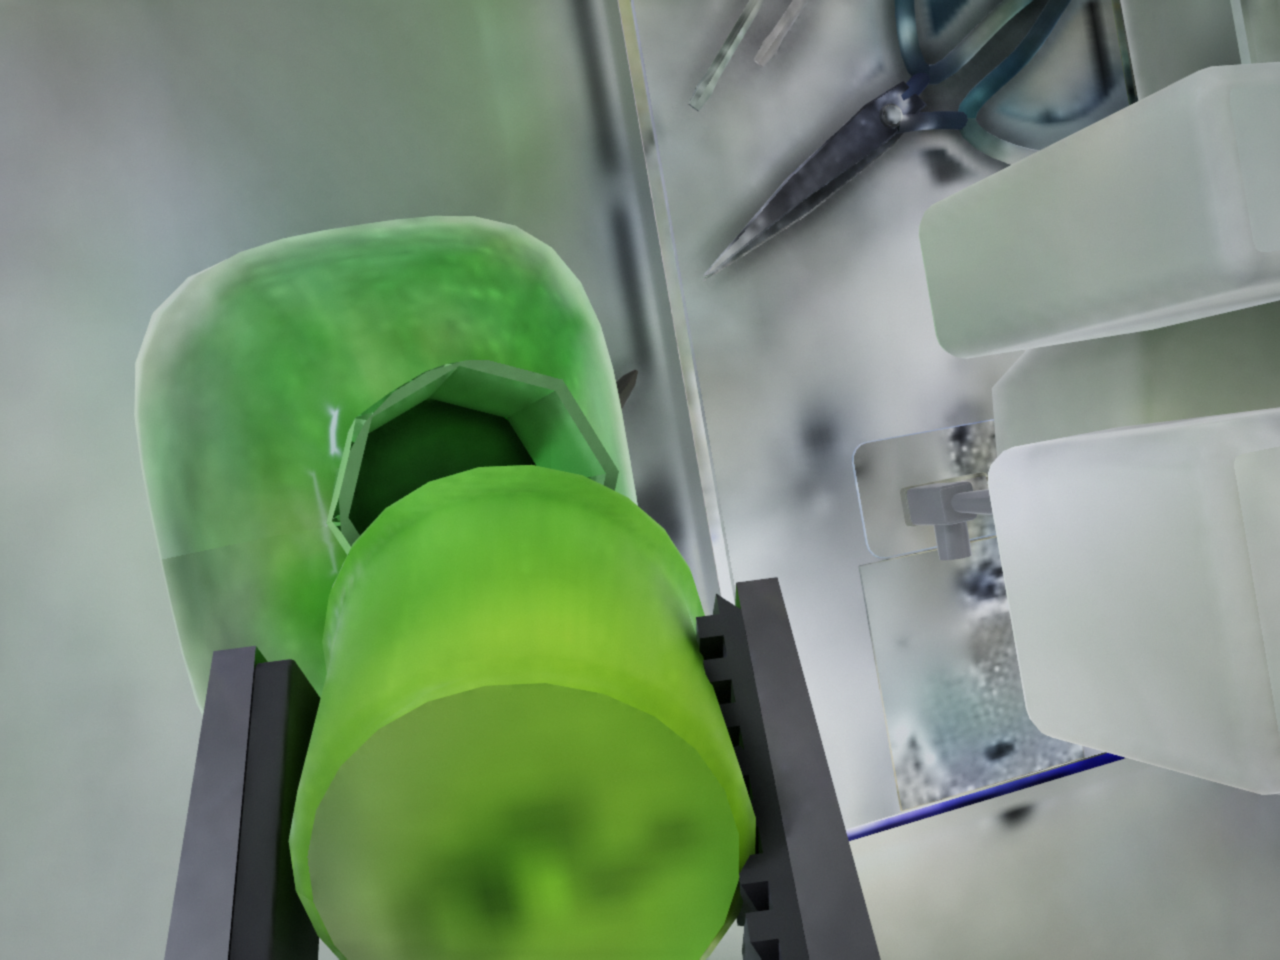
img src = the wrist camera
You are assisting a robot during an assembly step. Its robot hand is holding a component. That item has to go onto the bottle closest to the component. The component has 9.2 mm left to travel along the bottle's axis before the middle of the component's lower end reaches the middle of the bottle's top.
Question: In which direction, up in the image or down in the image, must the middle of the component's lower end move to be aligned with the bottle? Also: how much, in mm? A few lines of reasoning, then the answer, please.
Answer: Leading end at (518, 638), bottle at (482, 494)
Gap along the axis ≈ 9.2 mm
Pushed straight on, it lands at (501, 630)
Its miss has a component of 136.6 px down in the image
Scale that way ≈ 9.38 px/mm
Offset = 136.6 / 9.38 = 14.6 mm
So: Up, 14.6 mm
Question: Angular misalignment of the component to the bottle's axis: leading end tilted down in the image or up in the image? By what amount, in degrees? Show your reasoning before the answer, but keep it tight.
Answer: Leading end at (518, 638)
30 mm back along its center line: (501, 823)
If it were straight, that would be at (599, 676)
The difference has a component of 149.2 px down in the image
At about 13.73 px/mm, that's 149.2 / 13.73 = 10.9 mm
Its tail end leans asin(10.9 / 30) = 21° that way, so its leading end points up in the image
So: Up, 21°
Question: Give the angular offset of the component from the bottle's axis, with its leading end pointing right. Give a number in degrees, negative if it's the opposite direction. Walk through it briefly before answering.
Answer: Leading end at (518, 638)
30 mm back along its center line: (501, 823)
If it were straight, that would be at (599, 676)
The difference has a component of 88.9 px left
At about 13.32 px/mm, that's 88.9 / 13.32 = 6.7 mm
Its tail end leans asin(6.7 / 30) = 13° that way, so its leading end points right
So: 13
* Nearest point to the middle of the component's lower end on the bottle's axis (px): (497, 491)
